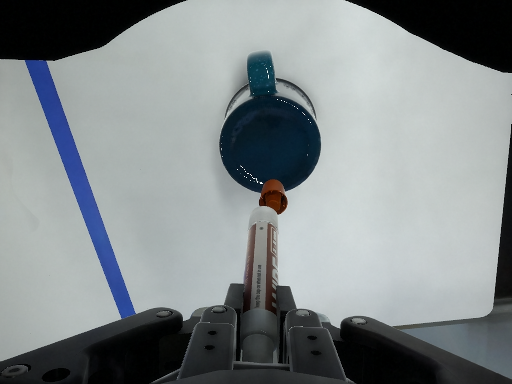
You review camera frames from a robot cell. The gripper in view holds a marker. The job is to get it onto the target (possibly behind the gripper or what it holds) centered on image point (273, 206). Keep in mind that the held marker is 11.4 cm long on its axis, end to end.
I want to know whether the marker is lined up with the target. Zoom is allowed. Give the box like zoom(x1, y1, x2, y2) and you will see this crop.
zoom(230, 170, 330, 270)
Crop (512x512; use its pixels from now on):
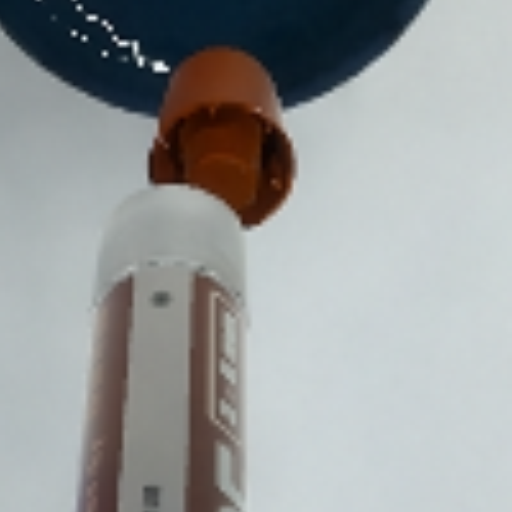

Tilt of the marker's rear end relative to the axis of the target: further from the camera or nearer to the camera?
Further

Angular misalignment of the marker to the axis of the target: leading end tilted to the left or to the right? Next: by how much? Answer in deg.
0 degrees

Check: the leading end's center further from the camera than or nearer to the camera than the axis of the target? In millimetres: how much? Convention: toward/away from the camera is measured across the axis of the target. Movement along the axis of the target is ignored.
Further, 3.0 mm

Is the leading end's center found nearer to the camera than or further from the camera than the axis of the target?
Further

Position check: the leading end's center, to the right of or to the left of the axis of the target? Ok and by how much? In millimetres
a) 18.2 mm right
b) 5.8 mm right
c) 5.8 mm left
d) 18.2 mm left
c

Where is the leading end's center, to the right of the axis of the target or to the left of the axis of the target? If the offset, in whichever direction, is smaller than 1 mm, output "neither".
Left
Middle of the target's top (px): [221, 187]
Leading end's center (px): [172, 246]
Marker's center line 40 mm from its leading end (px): [163, 464]
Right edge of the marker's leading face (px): [247, 248]
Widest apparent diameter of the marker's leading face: 149 px
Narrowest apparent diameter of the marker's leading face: 124 px
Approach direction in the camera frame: [0.04, -0.40, 0.92]
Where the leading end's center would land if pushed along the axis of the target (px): [174, 208]
